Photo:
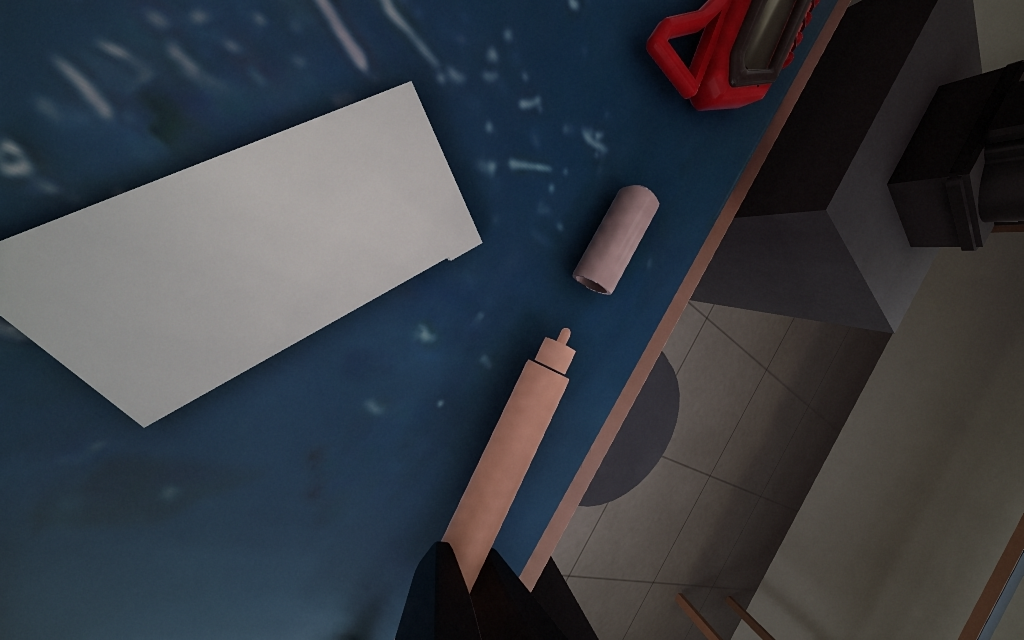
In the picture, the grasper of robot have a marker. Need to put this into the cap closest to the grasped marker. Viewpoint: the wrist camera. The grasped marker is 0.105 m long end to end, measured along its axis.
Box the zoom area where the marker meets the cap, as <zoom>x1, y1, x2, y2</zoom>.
<zoom>440, 200, 660, 420</zoom>
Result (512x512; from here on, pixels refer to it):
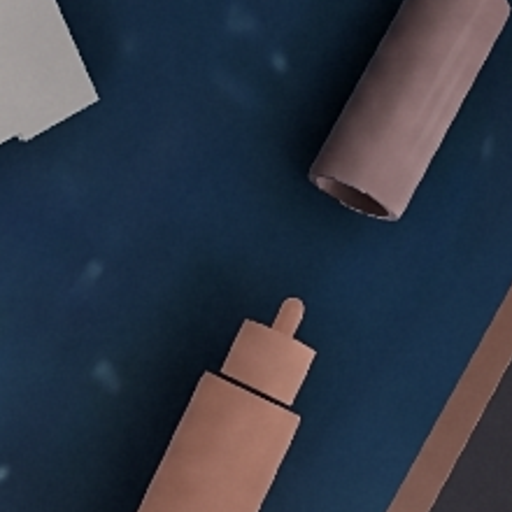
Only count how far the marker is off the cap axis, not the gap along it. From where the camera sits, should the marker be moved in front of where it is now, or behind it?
behind
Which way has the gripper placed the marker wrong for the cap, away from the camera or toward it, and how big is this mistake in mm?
Toward the camera, 4 mm.
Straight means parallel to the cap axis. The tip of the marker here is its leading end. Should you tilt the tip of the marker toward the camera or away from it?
toward
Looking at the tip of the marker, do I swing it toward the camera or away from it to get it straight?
Toward
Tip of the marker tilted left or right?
Left
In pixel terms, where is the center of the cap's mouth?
(352, 197)
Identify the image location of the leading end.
(297, 298)
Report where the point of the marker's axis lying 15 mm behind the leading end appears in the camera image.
(242, 416)
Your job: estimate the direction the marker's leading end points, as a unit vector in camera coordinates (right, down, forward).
[0.44, -0.89, 0.09]
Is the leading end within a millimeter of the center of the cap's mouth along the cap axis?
no
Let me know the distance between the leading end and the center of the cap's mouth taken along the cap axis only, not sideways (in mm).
14
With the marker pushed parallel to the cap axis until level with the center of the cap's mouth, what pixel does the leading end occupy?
(356, 190)
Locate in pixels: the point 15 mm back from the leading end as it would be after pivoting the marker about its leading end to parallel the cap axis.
(235, 411)
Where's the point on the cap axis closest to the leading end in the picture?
(295, 300)
